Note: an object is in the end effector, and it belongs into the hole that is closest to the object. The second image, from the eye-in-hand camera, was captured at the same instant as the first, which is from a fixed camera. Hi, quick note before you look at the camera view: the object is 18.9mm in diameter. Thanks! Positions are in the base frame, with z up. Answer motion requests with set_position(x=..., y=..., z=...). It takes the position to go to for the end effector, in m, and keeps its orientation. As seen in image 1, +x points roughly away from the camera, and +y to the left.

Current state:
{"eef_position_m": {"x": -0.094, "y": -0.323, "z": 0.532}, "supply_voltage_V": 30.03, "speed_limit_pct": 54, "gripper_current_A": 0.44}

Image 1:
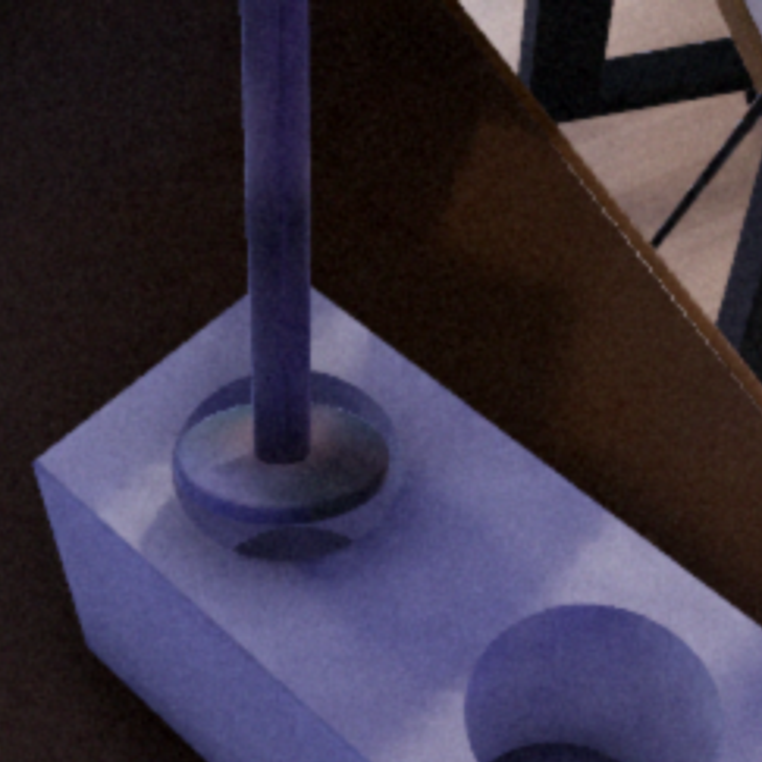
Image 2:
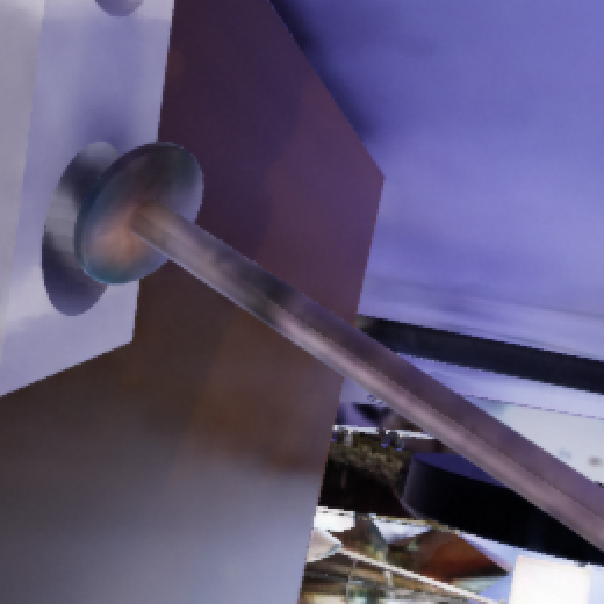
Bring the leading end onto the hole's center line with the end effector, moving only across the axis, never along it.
set_position(x=-0.090, y=-0.323, z=0.532)
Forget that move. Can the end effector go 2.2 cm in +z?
set_position(x=-0.094, y=-0.323, z=0.554)
